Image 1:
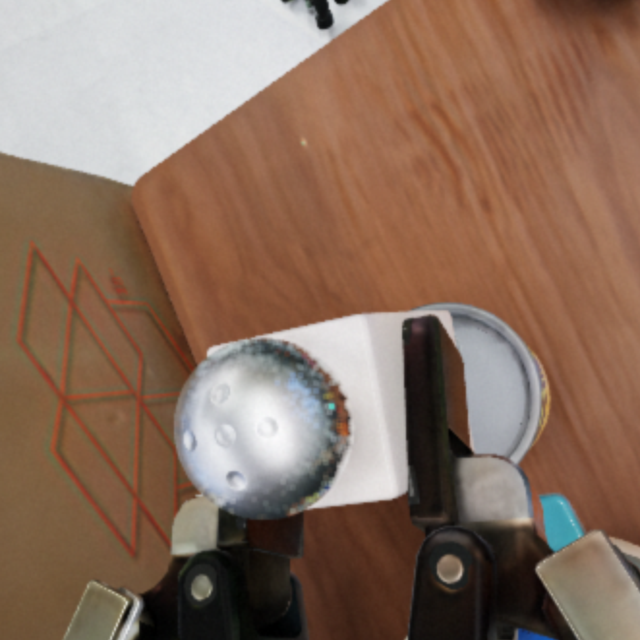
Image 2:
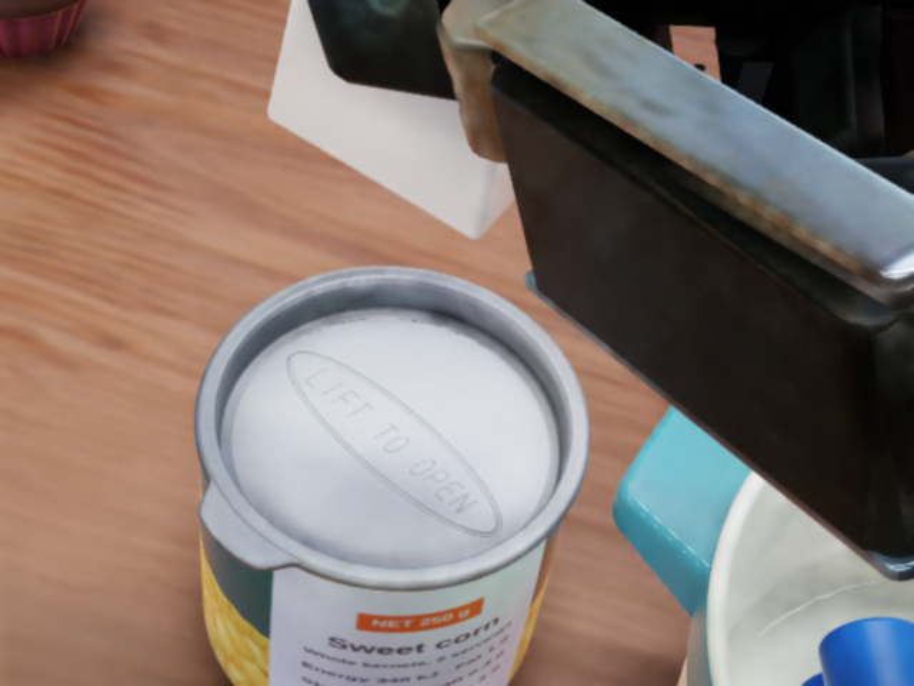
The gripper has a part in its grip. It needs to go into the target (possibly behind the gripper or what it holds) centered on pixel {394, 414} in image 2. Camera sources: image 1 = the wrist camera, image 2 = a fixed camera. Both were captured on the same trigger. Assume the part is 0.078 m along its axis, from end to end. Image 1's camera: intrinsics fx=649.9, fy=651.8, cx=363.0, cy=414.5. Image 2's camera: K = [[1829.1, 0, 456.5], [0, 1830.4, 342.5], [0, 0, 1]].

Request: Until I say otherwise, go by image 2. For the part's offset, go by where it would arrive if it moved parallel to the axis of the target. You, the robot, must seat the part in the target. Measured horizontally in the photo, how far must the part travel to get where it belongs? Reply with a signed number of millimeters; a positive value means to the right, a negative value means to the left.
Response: -1.1 mm

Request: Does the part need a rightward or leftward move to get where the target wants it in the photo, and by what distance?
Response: Leftward, 1.1 mm

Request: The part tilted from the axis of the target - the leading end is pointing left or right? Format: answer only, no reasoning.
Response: left

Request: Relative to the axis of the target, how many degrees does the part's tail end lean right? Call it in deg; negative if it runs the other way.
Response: 4

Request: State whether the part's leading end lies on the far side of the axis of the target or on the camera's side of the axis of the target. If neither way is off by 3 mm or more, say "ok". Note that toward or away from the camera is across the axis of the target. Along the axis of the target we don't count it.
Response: far side

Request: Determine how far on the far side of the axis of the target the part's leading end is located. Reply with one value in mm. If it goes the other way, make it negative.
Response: 3.9

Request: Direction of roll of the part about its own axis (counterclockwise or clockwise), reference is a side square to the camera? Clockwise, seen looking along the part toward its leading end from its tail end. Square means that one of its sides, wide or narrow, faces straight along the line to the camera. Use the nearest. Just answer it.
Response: clockwise
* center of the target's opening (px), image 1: (440, 400)
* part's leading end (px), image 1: (392, 397)
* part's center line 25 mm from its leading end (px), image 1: (359, 405)
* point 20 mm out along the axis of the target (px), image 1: (425, 401)
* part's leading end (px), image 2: (438, 112)
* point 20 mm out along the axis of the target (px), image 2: (403, 338)
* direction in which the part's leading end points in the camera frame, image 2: [-0.16, 0.60, 0.78]
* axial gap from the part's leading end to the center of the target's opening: 65.7 mm
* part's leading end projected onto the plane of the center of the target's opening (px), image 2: (403, 396)
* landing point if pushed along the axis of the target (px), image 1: (451, 396)

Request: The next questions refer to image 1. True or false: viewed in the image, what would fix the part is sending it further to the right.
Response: False

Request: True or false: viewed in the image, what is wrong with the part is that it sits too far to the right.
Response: True
